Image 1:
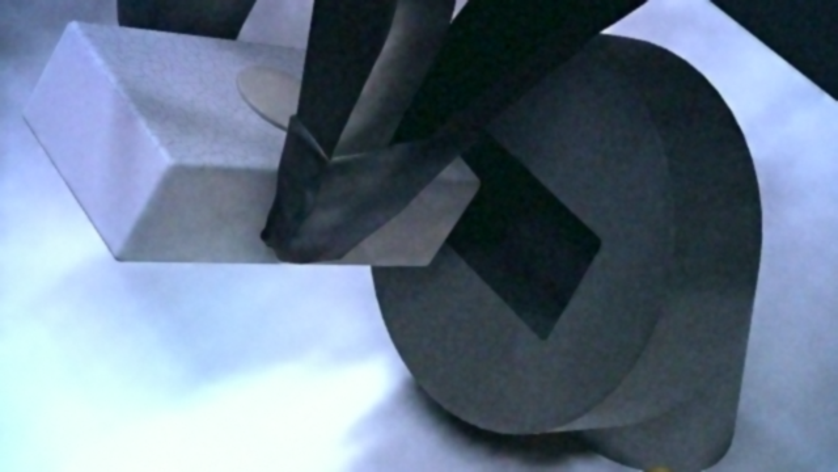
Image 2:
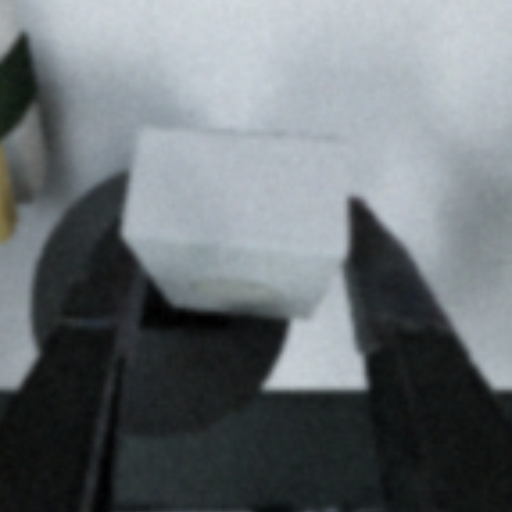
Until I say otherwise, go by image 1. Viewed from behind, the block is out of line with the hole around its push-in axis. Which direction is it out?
Clockwise
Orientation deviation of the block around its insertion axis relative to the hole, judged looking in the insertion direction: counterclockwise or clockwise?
clockwise
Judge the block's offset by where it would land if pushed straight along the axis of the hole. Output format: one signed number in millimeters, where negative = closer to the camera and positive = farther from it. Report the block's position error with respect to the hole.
19.9
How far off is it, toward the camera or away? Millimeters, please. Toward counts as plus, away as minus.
-19.9 mm
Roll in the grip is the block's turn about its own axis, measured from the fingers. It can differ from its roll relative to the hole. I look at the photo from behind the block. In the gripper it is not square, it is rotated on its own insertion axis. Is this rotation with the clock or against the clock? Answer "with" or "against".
with
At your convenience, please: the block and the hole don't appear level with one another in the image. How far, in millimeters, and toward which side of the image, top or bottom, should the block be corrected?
Toward the bottom, 11.3 mm
